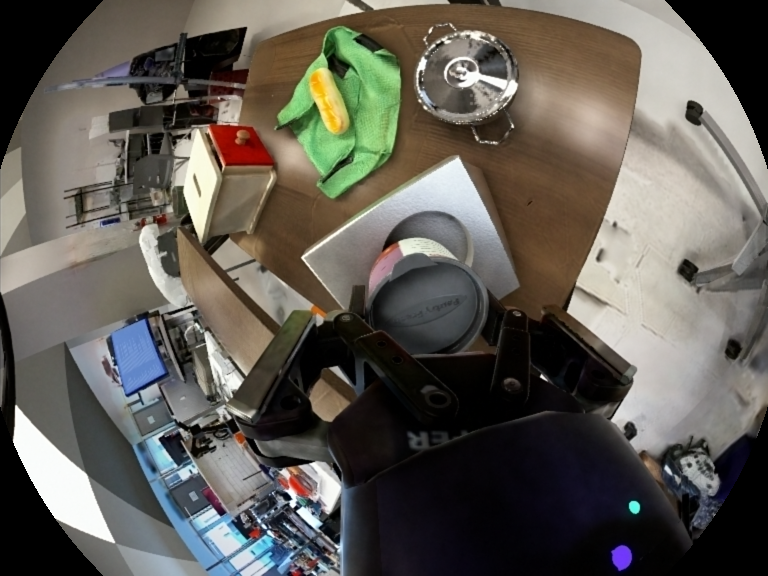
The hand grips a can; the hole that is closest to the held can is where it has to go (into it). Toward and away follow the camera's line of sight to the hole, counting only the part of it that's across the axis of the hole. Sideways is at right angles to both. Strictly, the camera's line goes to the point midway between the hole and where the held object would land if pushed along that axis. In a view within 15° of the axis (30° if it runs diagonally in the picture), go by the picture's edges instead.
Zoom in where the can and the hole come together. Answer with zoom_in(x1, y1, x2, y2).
zoom_in(280, 160, 500, 380)
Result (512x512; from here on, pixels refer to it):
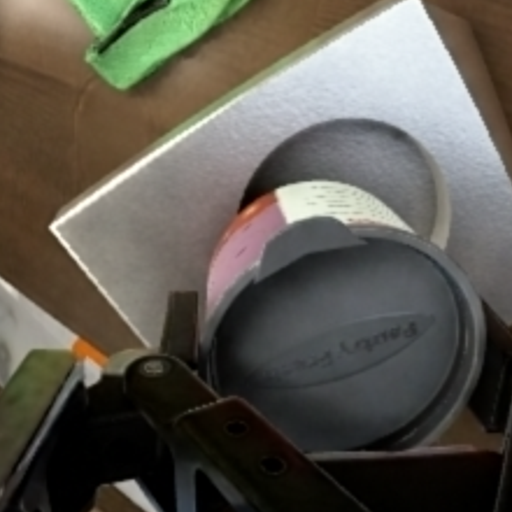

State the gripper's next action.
Move the can 16.5 mm right and 8.0 mm toward the camera. Then guide it straight in.

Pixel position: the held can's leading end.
[312, 280]

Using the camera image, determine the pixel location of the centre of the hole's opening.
[347, 228]

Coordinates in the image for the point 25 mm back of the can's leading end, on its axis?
[327, 318]

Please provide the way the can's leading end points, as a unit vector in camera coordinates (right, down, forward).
[-0.05, -0.41, 0.91]

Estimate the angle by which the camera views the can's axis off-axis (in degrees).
25°

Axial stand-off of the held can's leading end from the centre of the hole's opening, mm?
2.9 mm

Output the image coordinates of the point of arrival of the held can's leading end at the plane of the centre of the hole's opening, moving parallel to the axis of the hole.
[310, 277]

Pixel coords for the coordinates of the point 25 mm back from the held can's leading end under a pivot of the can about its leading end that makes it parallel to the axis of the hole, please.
[329, 319]

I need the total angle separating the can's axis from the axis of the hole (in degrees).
1°

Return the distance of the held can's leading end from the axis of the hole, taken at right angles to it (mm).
18.3 mm
